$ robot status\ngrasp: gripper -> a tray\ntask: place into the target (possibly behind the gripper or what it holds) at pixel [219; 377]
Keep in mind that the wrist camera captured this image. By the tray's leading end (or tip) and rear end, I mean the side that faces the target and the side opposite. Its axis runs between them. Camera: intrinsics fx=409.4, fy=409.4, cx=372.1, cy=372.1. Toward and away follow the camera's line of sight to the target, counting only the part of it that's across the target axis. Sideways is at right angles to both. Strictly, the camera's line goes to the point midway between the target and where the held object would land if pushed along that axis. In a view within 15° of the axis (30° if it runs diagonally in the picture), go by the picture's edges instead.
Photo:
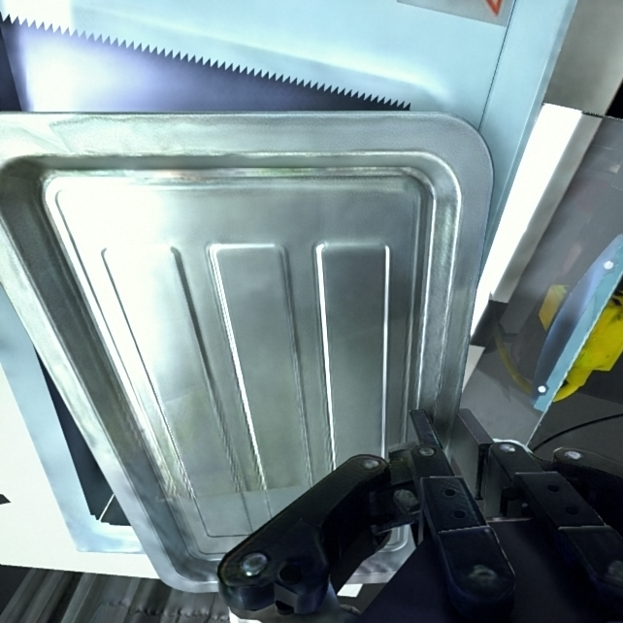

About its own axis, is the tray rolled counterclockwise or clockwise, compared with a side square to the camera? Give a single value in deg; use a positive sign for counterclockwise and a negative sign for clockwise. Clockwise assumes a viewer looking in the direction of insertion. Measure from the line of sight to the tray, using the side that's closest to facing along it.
15
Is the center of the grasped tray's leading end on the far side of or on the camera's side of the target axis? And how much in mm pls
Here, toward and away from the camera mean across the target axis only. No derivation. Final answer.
far side, 10.3 mm
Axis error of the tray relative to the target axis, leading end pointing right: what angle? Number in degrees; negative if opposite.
0
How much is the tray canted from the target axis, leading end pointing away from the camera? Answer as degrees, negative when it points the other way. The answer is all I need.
1
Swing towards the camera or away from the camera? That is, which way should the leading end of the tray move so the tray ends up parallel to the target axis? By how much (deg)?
towards, 1 degree
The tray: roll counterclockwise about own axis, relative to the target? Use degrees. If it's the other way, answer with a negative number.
10
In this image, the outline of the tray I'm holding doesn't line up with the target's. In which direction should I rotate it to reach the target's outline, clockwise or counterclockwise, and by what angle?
Clockwise, 10°.
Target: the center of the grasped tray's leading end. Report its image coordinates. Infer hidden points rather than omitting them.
[279, 421]
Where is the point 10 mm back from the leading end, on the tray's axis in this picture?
[276, 436]
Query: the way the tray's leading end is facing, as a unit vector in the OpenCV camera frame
[-0.06, -0.56, 0.82]
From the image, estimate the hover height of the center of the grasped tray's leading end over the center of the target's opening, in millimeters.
5.6 mm
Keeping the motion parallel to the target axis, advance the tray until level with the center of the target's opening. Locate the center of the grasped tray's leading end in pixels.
[281, 412]
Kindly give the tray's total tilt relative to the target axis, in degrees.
1 degree
